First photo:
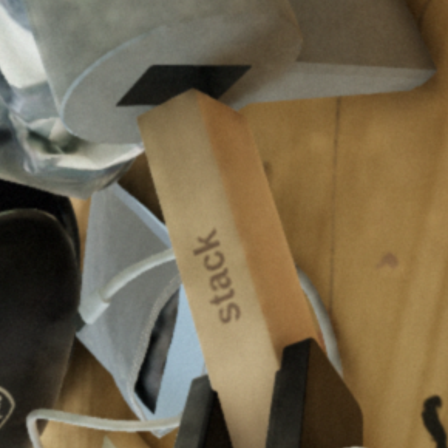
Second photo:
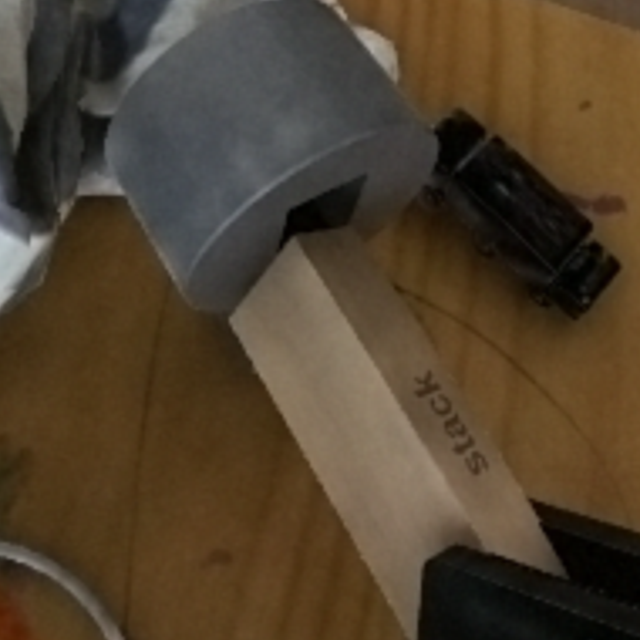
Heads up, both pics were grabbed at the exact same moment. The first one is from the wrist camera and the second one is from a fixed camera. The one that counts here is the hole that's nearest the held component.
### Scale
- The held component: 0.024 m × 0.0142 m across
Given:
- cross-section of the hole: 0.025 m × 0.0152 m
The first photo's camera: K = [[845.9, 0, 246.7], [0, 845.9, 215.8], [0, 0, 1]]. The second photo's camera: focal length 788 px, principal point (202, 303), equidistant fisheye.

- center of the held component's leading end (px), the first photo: (193, 115)
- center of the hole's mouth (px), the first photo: (185, 85)
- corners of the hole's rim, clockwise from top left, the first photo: (151, 64), (253, 65), (213, 103), (114, 106)
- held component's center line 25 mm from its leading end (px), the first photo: (226, 226)
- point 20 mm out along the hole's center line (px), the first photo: (218, 175)
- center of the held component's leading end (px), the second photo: (288, 273)
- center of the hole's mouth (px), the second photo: (317, 227)
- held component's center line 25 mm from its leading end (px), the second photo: (364, 396)
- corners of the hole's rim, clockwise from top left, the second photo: (288, 209), (369, 171), (340, 242), (270, 277)
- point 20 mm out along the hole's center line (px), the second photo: (381, 326)
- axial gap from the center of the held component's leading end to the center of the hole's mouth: 3.2 mm
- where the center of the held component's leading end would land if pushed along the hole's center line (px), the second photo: (278, 258)
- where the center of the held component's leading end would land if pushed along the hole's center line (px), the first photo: (188, 102)
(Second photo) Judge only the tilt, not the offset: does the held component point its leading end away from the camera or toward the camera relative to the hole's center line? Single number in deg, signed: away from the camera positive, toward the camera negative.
3.7
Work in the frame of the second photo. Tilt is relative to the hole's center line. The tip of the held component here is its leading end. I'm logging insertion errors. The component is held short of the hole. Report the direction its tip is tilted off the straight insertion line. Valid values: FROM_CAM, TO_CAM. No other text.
FROM_CAM
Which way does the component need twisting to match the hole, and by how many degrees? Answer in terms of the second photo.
Counterclockwise, 26.8°
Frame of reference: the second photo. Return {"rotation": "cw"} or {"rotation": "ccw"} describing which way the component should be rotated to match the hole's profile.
{"rotation": "ccw"}
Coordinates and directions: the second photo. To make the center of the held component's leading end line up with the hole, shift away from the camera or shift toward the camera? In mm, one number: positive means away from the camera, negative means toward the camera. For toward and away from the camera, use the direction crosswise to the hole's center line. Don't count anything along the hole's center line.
-2.4
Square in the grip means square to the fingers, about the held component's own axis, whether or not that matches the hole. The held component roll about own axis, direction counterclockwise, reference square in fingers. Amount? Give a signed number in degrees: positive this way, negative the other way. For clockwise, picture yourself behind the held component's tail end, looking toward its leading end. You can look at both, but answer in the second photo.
0.6
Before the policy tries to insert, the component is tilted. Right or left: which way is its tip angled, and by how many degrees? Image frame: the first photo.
Right, 3.6 degrees
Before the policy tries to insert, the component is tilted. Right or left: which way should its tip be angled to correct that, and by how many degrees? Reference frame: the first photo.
Left, 3.6 degrees
